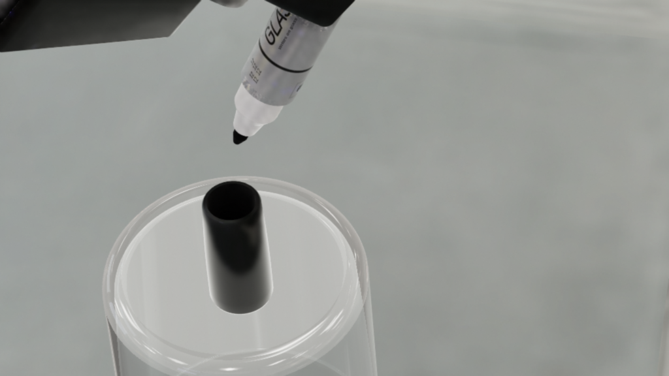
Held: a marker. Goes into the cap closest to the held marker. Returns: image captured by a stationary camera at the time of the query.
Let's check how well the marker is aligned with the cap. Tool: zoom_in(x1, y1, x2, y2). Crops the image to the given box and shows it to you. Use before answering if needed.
zoom_in(110, 70, 330, 290)
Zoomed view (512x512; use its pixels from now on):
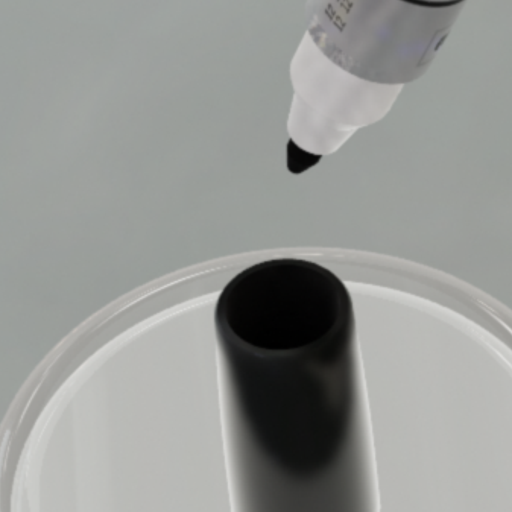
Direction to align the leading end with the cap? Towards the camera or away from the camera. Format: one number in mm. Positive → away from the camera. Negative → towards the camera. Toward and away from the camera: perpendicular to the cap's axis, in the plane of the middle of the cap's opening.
-8.4
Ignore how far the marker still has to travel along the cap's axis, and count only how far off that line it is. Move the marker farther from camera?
No
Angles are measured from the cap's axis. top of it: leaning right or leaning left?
right
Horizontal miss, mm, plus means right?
3.0 mm
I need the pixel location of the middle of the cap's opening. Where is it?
(282, 307)
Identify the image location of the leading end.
(293, 169)
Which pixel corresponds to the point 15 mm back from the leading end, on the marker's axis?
(340, 85)
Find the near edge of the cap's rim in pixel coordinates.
(287, 349)
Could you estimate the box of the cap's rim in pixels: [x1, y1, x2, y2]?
[225, 265, 340, 349]
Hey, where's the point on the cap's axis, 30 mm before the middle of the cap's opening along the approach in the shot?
(262, 126)
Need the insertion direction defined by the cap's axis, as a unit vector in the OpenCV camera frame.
[0.04, 0.68, 0.73]
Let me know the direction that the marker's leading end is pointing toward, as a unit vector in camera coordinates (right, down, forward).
[-0.38, 0.63, 0.68]
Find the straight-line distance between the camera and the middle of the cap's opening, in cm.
58.6 cm
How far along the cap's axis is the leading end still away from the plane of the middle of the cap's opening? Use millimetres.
13.9 mm
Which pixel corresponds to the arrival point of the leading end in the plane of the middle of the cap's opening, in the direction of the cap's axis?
(302, 252)
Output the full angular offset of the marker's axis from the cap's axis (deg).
25
